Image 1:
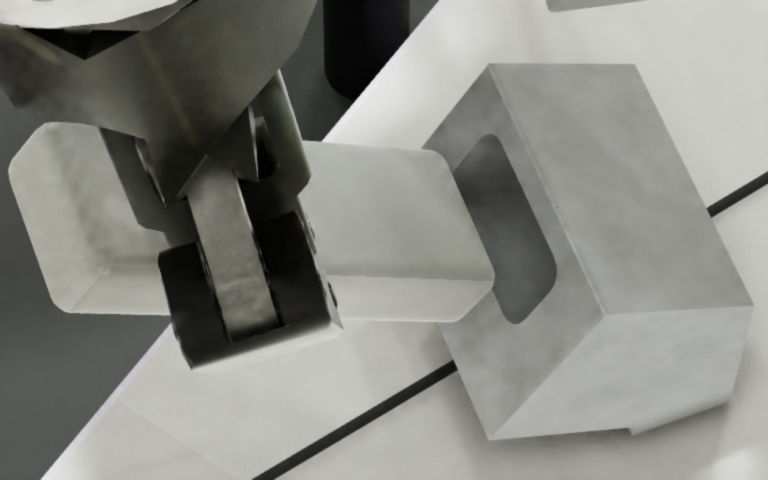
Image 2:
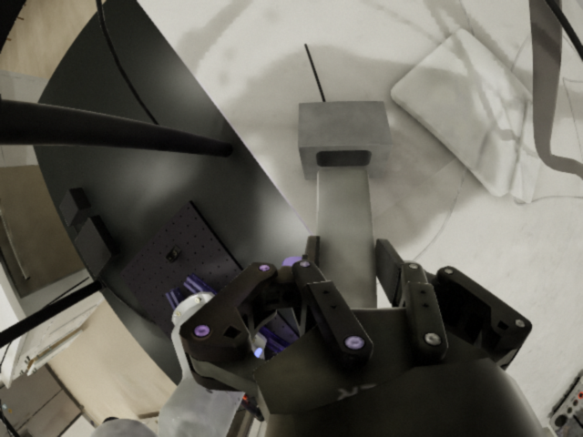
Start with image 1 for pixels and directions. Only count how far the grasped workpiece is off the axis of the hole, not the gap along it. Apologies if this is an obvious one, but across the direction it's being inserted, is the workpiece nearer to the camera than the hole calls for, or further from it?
further
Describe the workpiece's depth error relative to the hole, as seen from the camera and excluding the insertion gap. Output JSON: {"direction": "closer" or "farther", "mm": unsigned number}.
{"direction": "farther", "mm": 4.9}
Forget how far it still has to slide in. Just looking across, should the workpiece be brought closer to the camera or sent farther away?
closer
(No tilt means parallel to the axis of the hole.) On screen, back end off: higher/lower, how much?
Higher, 3.8°
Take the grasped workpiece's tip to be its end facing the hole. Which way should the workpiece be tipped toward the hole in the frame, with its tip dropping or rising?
rising
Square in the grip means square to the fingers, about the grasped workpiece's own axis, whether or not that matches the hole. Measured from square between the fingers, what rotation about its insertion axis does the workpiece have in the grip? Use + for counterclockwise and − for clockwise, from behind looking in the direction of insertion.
6.9°
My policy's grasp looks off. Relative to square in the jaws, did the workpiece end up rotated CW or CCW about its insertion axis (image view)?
CCW
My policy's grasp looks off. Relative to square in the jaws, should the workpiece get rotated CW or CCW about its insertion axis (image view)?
CW
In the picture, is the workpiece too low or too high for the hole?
It's too low in the picture.
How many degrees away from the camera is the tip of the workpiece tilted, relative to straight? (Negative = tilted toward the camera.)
4.7°
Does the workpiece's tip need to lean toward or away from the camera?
It needs to lean toward the camera.
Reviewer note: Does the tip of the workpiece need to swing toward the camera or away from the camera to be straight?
The tip needs to swing 4.7° toward the camera.
